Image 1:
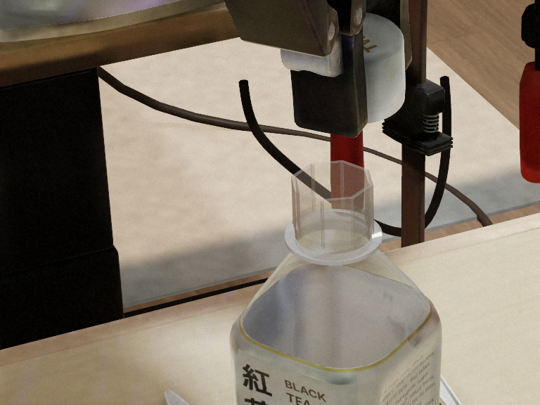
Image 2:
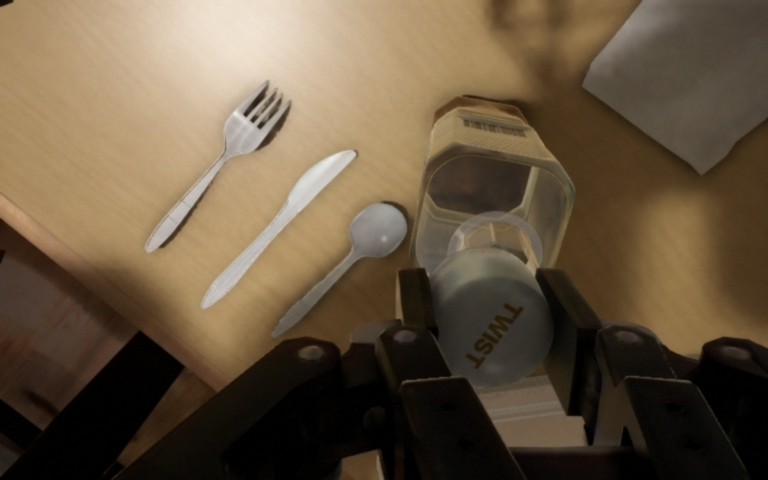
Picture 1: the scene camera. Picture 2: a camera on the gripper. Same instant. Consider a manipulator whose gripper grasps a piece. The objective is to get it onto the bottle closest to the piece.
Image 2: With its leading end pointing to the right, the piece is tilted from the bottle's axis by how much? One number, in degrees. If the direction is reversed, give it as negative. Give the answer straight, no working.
-6
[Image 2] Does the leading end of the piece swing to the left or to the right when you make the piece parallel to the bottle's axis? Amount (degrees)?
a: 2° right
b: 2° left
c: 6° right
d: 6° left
c
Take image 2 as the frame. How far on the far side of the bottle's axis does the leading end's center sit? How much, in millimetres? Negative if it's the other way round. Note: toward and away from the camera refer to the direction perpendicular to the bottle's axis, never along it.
-6.3
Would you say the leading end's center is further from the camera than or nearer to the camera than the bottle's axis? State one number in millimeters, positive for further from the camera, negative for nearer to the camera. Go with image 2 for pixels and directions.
-6.3
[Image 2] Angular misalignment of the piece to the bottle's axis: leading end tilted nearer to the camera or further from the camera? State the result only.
further
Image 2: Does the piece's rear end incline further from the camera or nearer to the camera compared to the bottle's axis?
nearer
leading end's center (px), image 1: [354, 94]
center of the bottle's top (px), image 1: [331, 180]
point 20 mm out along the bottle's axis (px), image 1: [330, 124]
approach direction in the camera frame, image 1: [0.04, 0.86, 0.51]
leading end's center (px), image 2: [478, 302]
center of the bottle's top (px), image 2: [498, 279]
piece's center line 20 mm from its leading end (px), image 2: [490, 332]
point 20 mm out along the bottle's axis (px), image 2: [503, 307]
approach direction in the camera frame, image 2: [0.10, -0.34, 0.93]
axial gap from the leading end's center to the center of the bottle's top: 27.8 mm
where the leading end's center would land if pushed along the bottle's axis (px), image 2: [475, 263]
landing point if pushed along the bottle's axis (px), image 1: [355, 172]
